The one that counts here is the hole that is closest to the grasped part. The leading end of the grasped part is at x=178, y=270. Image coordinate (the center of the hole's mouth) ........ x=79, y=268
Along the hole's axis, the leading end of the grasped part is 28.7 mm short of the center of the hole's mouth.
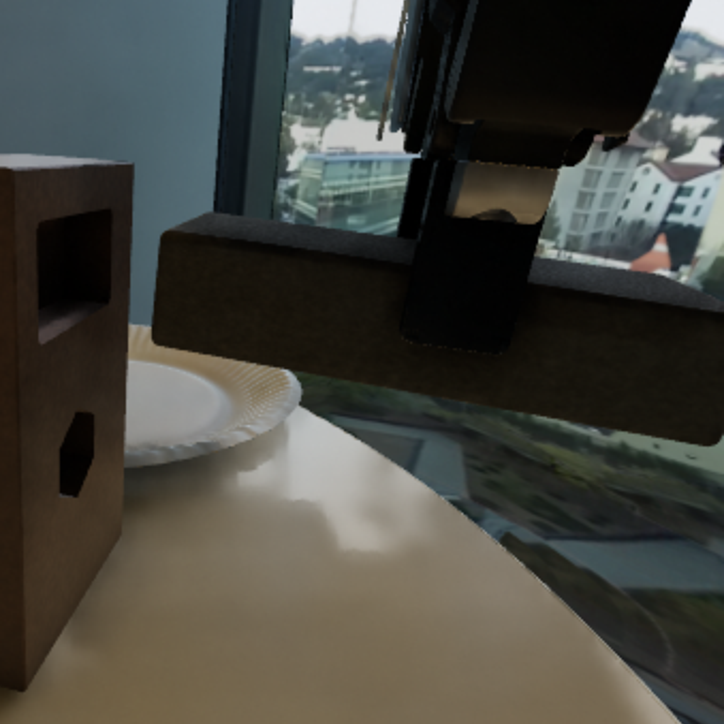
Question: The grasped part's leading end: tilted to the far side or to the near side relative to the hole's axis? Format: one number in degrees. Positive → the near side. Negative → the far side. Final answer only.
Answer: 1

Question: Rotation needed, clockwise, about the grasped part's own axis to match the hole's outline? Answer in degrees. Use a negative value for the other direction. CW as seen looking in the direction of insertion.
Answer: 1

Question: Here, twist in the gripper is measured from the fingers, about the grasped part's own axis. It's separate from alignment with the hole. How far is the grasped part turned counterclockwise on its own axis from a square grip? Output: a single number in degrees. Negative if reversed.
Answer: 1

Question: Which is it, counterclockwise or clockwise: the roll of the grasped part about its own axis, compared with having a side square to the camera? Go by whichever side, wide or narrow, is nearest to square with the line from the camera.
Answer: Counterclockwise

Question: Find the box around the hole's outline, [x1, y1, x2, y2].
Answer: [36, 205, 112, 347]

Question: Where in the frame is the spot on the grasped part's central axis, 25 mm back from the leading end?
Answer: x=269, y=285

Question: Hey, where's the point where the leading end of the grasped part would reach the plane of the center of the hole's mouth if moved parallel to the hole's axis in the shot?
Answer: x=80, y=260

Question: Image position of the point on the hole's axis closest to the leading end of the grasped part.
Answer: x=177, y=279

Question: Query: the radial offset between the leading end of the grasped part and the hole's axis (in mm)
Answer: 2.5
